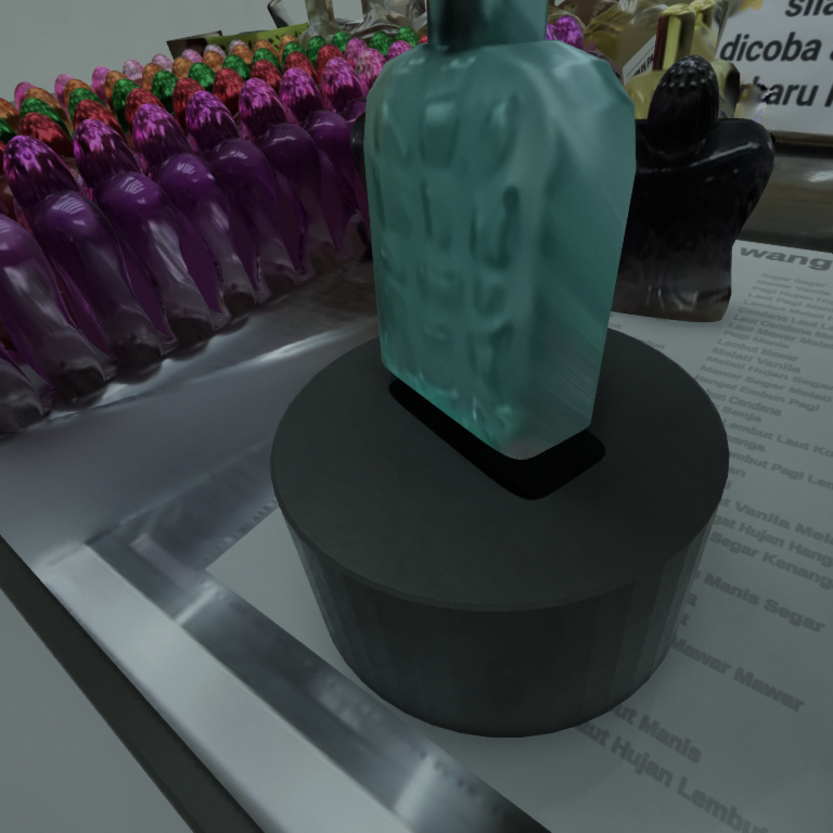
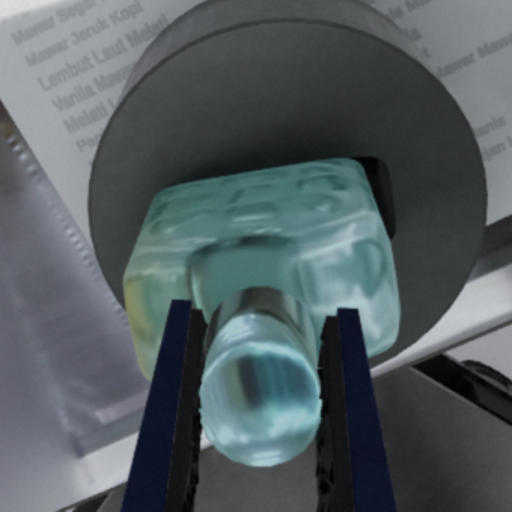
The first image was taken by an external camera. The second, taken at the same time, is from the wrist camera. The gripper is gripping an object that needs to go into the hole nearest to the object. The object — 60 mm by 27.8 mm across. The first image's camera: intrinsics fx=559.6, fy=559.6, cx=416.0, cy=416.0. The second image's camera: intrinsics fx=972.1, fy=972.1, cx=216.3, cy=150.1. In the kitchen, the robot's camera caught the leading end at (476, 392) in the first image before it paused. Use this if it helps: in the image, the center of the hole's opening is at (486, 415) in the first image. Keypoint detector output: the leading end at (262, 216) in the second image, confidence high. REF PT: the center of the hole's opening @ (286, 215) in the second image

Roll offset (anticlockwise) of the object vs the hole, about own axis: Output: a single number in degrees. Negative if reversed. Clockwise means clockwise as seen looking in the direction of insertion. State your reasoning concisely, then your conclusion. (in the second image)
Across its leading end, its midline runs from (159, 233) to (368, 199)
Matched to the hole, that would run from (158, 232) to (368, 200)
So it's rolled about 0°
=> 0

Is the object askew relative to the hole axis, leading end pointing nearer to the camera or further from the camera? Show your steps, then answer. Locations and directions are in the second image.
If it were straight, the object would be seen about 23° from end-on
It's seen about 18° from end-on
Its back end leans 23 - 18 = 5° nearer to the camera, so its leading end points further from the camera
=> further

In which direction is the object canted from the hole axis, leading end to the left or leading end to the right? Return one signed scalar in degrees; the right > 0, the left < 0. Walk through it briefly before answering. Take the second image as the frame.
Leading end at (262, 216)
50 mm back along its center line: (261, 284)
If it were straight, that would be at (265, 302)
The difference has a component of 2.3 px to the left
At about 4.34 px/mm, that's 2.3 / 4.34 = 0.5 mm
Its back end leans asin(0.5 / 50) = 1° that way, so its leading end points to the right
=> +1

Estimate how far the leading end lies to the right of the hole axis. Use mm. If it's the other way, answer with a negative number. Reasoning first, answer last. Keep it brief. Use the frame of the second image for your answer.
Leading end at (262, 216), hole at (286, 215)
Gap along the axis ≈ 2.9 mm
Pushed straight in, it lands at (262, 212)
Its miss has a component of 23.3 px to the left
Scale that way ≈ 3.54 px/mm
Offset = 23.3 / 3.54 = 6.6 mm
=> -6.6

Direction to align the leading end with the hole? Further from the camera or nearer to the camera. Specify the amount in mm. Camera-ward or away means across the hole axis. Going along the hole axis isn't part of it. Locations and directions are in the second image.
1.3 mm further

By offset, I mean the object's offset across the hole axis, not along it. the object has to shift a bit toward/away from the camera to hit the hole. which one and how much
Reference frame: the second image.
away, 1.3 mm
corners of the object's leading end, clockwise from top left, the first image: (374, 363), (448, 336), (599, 426), (515, 471)
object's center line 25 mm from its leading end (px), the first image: (478, 304)
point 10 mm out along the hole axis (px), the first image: (484, 383)
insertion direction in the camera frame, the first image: [0.11, 0.78, 0.62]
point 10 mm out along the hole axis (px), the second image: (287, 230)
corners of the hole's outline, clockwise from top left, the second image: (171, 186), (386, 151), (399, 244), (190, 276)
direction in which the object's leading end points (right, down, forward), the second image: [0.05, -0.25, 0.97]
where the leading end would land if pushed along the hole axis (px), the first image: (476, 400)

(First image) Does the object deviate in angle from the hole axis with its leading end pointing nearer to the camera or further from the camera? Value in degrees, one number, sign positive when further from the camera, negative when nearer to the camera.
-3
